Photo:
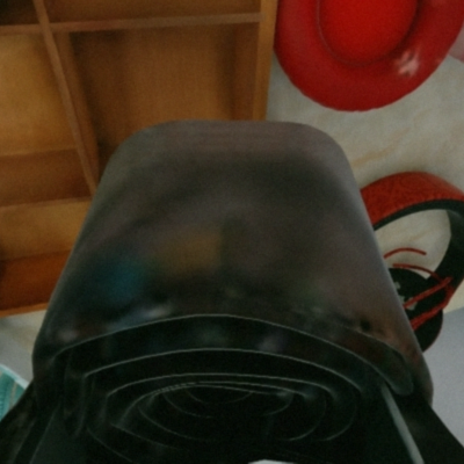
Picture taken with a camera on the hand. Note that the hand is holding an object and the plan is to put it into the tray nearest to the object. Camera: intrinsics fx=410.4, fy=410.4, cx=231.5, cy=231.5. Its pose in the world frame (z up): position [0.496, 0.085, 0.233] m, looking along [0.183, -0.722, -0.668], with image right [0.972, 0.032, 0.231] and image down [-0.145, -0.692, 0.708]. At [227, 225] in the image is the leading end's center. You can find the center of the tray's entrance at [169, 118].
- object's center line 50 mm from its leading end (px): [226, 355]
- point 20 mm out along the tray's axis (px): [175, 142]
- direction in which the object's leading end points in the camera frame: [0.00, -0.69, 0.72]
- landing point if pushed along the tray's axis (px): [192, 115]

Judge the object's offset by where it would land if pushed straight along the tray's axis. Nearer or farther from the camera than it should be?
farther

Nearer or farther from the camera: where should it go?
nearer

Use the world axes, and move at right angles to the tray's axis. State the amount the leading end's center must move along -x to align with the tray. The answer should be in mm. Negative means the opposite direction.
10.8

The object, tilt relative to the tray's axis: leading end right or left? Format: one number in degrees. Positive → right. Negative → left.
12

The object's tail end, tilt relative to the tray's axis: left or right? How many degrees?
left, 12°

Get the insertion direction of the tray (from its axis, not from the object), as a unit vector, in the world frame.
[0.00, 0.00, -1.00]

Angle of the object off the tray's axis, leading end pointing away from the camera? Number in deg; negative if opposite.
5

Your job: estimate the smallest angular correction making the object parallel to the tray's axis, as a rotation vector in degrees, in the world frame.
[3, 13, 0]

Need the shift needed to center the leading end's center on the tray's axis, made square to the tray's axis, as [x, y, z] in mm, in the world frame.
[-10.8, -0.3, 0.0]

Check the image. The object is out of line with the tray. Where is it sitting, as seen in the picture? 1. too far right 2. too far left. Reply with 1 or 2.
1

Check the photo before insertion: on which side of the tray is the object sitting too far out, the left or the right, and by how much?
The right, 10.6 mm
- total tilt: 13°
